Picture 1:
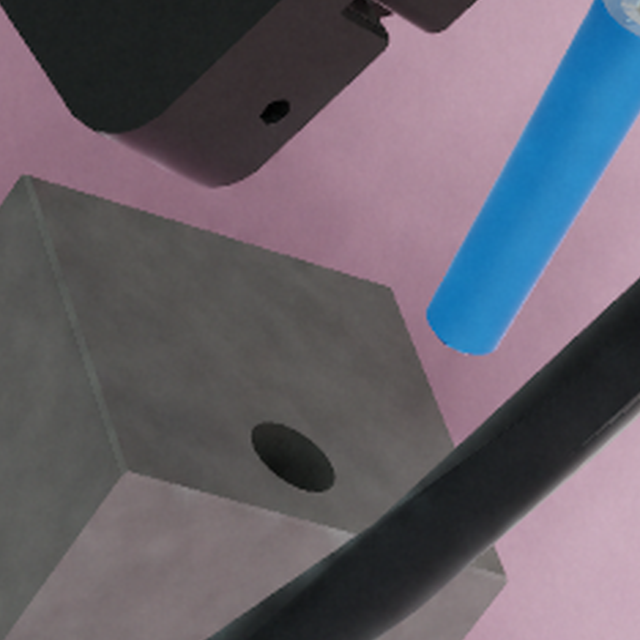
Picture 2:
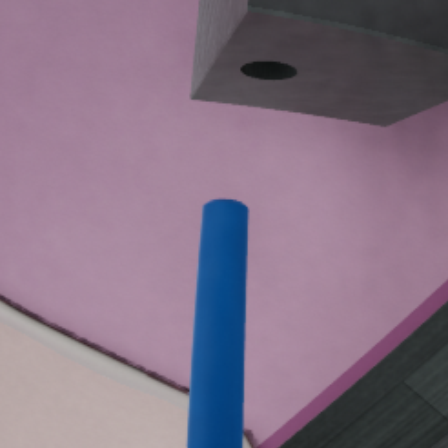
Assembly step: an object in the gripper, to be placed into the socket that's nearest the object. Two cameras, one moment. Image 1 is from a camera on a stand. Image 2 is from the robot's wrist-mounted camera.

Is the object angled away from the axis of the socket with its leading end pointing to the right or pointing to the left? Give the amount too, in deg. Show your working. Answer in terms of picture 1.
Leading end at [459, 332]
30 mm back along its center line: [592, 101]
If it were straight, that would be at [629, 105]
The difference has a component of 31.8 px to the left
At about 10.71 px/mm, that's 31.8 / 10.71 = 3.0 mm
Its back end leans asin(3.0 / 30) = 6° that way, so its leading end points to the right
Answer: 6 deg right
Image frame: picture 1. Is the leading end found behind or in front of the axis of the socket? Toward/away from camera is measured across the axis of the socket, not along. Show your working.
Picture 1: leading end at [459, 332], socket at [293, 457]
Picture 2: leading end at [225, 203], socket at [269, 70]
Let g be the gap along the axis, d the offset away from picture 1's camera, and s the offset to the right in picture 1
s ≈ 5.7 mm
In picture 1 it looks 19.1 mm out along the axis: 0.87 g + 0.5 d = 19.1
In picture 2 it looks -5.9 mm across the axis (right is positive): 0.6 d - 0.8 s = -5.9
Solving: g = 23.2 mm, d = -2.2 mm
Answer: In front
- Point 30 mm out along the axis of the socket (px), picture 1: [454, 238]
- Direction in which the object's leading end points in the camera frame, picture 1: [-0.42, 0.73, 0.54]
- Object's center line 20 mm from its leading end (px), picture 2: [219, 322]
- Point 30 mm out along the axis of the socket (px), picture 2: [258, 245]
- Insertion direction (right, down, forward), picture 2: [0.05, -1.00, -0.05]
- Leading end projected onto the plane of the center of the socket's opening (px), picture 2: [234, 72]
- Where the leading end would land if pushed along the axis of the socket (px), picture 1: [333, 500]
